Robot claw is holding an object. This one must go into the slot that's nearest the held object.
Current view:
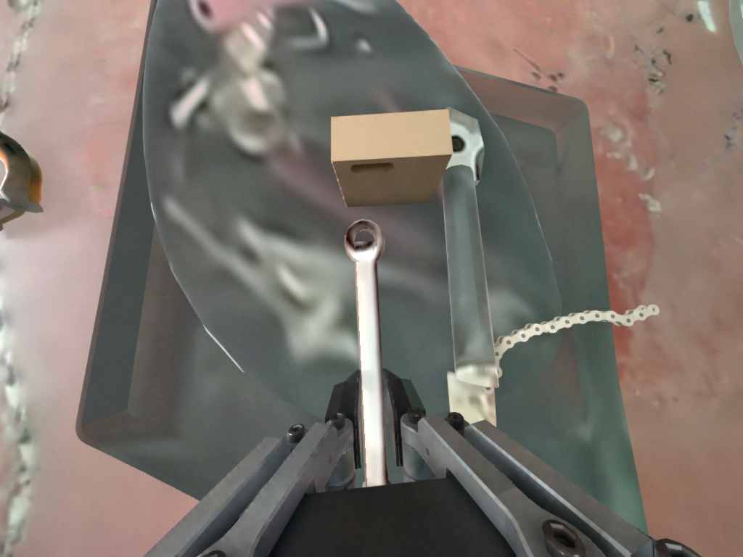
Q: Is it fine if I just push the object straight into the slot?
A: No. Swing the object's back end 9° closer to the camera, pivoting on its leading end. Move the object 6.7 mm right and 9.4 mm closer to the camera. Then slide it straight in.
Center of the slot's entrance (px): (372, 167)
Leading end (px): (363, 219)
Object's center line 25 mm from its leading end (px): (364, 257)
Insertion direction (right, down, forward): [-0.03, -0.99, 0.16]
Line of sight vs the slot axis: 54°
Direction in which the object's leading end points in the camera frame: [-0.05, -1.00, 0.01]
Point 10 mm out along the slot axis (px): (372, 182)

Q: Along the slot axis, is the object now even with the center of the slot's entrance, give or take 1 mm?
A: No
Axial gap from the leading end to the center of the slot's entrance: 29.2 mm
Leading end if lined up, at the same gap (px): (373, 212)
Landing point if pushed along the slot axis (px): (362, 177)
